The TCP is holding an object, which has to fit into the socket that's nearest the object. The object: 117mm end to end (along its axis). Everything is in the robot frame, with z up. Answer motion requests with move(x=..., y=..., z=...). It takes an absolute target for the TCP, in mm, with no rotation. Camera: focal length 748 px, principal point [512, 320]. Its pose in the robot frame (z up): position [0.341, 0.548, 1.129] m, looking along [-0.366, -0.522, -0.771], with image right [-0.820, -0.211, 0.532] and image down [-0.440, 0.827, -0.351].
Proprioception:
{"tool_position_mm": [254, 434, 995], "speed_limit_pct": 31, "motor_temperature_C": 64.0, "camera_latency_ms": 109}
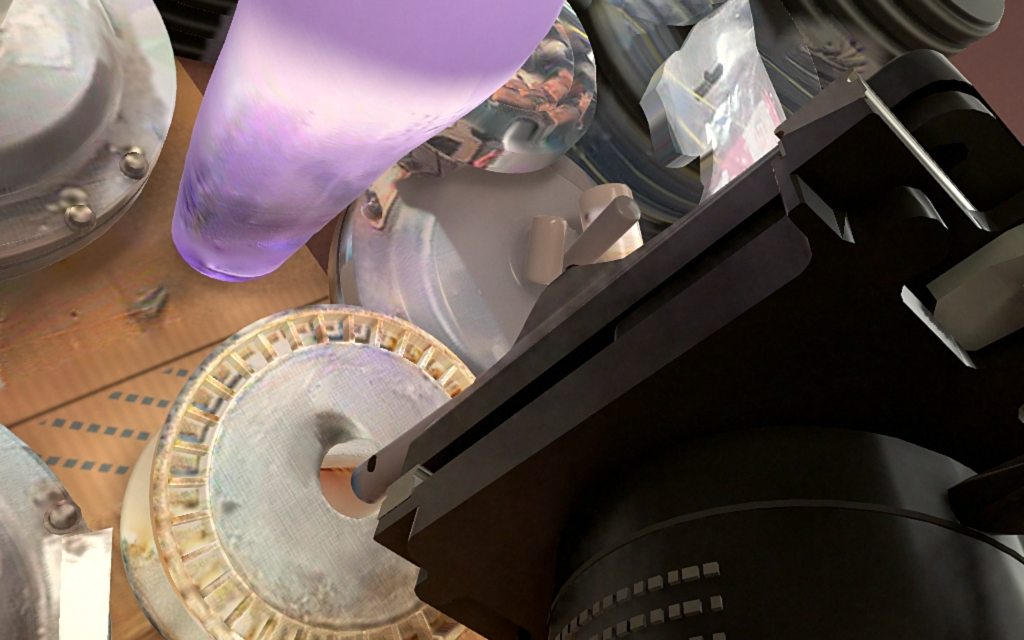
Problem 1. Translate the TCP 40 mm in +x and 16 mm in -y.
move(x=294, y=418, z=995)
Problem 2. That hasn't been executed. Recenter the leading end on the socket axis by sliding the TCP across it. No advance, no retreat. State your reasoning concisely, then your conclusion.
Now at [254, 434, 995]
Move by [3, -2, 0]
x: 254 + 3 = 257
y: 434 - 2 = 432
z: 995 + 0 = 995
So: move(x=257, y=432, z=995)
